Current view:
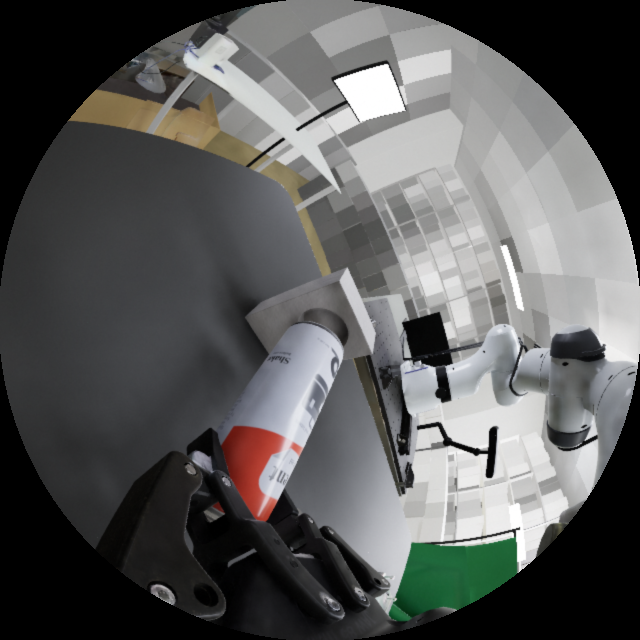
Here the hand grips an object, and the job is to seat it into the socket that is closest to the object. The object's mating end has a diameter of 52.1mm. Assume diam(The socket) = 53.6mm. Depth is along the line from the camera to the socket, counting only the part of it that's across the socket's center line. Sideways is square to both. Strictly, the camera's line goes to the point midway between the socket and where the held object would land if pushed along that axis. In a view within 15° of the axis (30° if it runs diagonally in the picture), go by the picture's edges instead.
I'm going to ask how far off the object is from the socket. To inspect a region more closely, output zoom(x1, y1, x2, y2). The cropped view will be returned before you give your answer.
zoom(80, 240, 430, 590)
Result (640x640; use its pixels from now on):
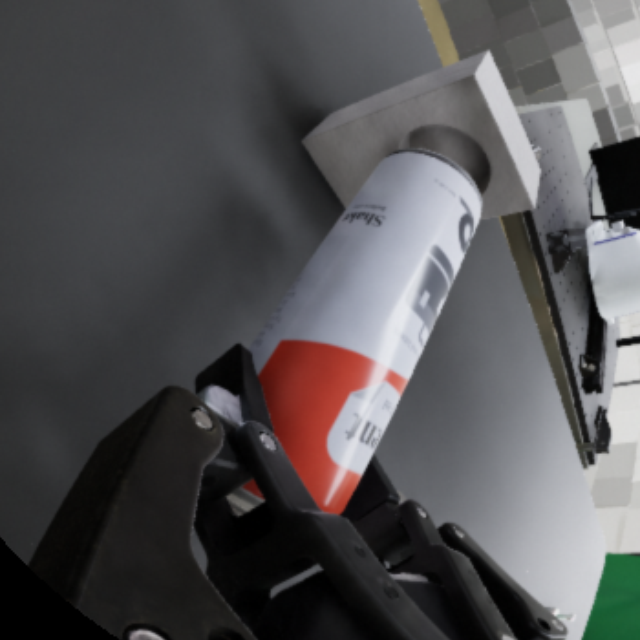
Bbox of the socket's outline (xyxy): [397, 124, 490, 206]
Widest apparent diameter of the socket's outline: 97 px
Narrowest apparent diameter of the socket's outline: 77 px
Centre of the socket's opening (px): (442, 167)
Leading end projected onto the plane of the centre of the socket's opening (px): (450, 150)
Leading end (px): (429, 191)

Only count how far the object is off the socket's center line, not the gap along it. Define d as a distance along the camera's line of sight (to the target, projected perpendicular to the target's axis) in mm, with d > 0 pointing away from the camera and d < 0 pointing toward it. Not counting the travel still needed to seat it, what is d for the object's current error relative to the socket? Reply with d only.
-12.4

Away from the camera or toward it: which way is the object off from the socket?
toward

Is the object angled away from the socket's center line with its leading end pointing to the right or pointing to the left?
Right

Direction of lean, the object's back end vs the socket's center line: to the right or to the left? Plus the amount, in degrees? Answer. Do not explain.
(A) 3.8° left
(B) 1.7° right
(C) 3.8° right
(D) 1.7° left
D

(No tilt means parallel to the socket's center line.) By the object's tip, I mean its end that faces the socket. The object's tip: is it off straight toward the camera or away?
Toward, by 8.3°.

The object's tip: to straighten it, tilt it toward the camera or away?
Away, by 8.3°.
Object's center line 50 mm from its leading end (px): (380, 278)
